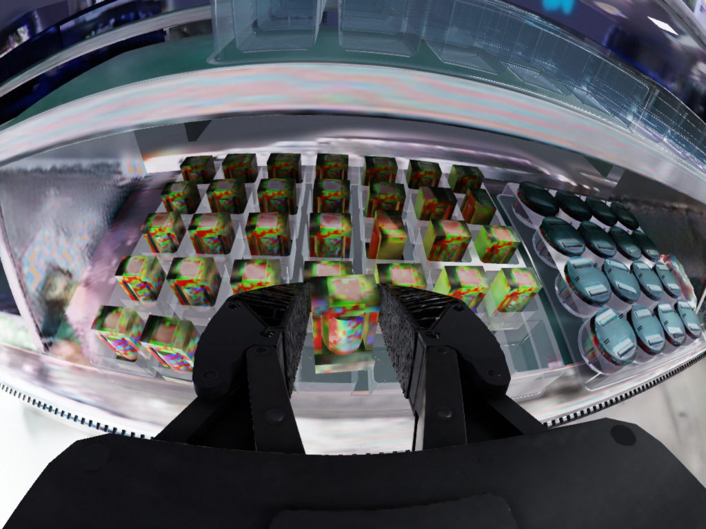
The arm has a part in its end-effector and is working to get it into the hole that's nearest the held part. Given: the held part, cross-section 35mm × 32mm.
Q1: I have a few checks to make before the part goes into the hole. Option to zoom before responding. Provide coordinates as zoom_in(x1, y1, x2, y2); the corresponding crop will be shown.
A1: zoom_in(240, 230, 440, 430)
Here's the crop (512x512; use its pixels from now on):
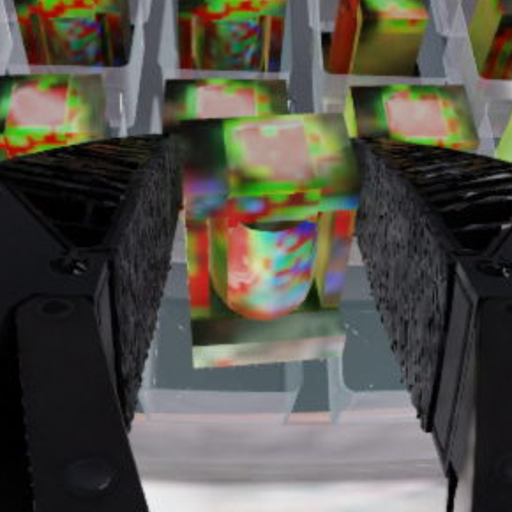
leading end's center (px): x=258, y=309
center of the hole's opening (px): x=217, y=312
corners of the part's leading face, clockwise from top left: x=198, y=260, x=303, y=253, x=323, y=361, x=207, y=370
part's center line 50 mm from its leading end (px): x=267, y=159
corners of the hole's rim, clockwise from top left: x=139, y=236, x=300, y=240, x=305, y=392, x=126, y=388
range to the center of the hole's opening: 18.9 cm
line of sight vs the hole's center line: 24°
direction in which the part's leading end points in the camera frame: [-0.06, 0.76, 0.64]
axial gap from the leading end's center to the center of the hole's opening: 4 mm
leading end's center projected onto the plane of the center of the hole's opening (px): x=257, y=315
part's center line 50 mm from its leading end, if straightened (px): x=270, y=193
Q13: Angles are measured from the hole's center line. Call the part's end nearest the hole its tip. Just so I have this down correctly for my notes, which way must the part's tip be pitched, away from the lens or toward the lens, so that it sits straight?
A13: Away
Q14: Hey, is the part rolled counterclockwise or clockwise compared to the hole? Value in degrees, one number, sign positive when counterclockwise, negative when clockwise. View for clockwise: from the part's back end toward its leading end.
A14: +6
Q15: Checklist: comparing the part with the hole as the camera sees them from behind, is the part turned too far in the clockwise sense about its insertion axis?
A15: No
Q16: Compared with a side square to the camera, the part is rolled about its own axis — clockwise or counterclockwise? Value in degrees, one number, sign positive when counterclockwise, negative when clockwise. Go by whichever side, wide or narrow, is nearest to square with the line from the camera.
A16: +9
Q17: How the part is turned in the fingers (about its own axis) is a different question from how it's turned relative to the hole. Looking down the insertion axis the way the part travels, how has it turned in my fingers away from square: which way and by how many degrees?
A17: Counterclockwise, 6 degrees
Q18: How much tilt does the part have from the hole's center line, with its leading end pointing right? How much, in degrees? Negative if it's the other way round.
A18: +1
